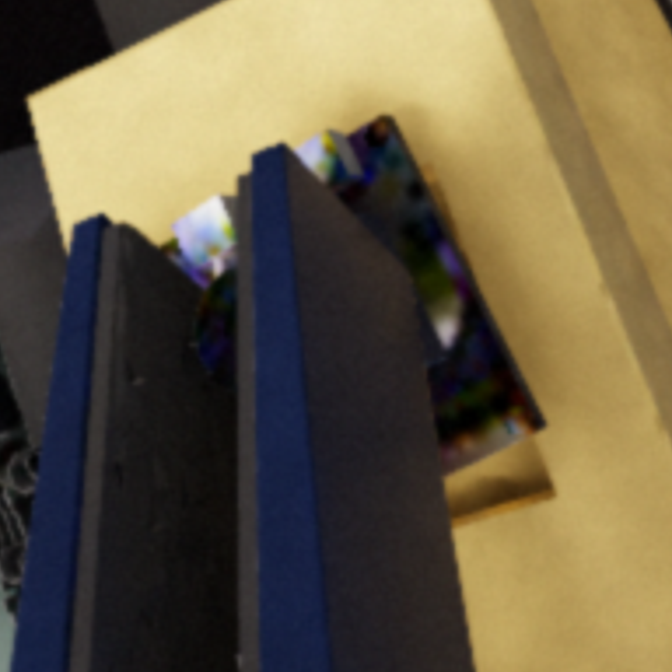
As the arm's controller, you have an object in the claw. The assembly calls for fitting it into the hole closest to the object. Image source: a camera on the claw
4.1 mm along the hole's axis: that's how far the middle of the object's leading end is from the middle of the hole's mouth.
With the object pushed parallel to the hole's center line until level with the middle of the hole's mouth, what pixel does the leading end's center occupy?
(344, 334)

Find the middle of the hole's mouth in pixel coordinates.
(346, 372)

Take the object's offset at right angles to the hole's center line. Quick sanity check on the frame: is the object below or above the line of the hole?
Above

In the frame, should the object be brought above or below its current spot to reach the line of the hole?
Below

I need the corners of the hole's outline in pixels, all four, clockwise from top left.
(168, 267), (430, 158), (557, 497), (261, 587)

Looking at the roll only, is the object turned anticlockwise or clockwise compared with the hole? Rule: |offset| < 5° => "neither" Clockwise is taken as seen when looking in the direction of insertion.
anticlockwise

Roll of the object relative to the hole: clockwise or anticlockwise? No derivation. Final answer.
anticlockwise

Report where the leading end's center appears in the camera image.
(330, 336)

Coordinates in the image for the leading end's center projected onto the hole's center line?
(331, 375)

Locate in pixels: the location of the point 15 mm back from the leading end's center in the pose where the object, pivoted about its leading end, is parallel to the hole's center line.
(273, 344)
